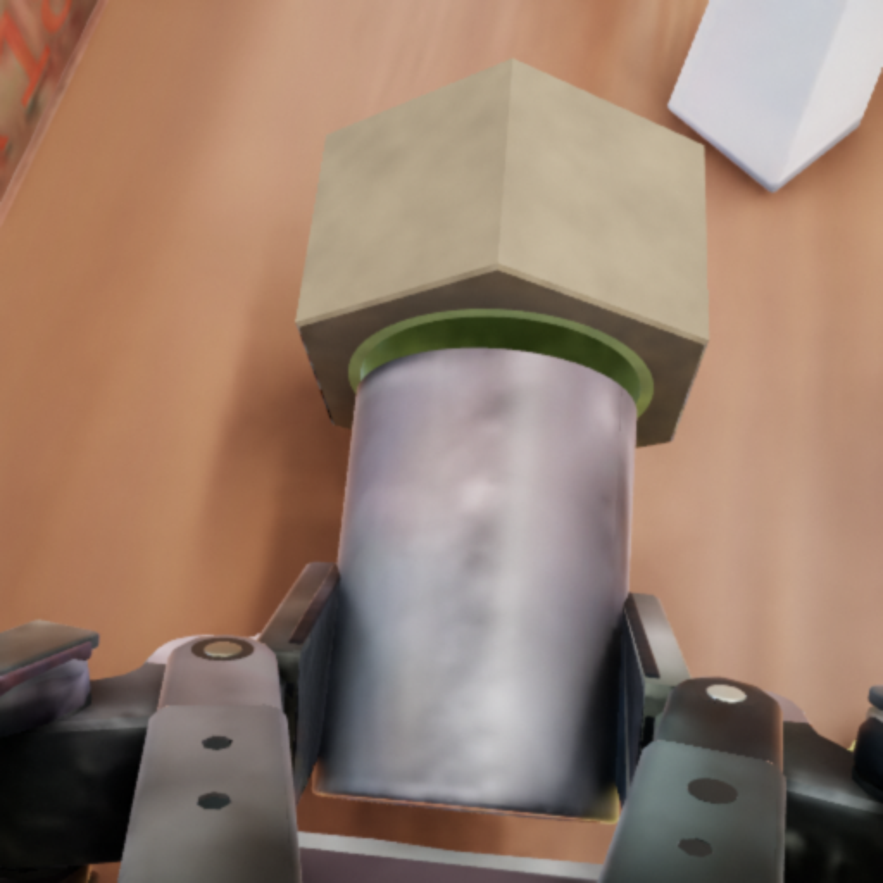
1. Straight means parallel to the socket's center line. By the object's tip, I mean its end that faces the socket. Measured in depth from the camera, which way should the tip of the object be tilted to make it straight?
Away from the camera

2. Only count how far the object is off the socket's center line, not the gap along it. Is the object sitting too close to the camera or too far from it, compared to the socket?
Too close

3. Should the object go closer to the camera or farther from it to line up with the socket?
Farther

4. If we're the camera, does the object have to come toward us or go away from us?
away from us
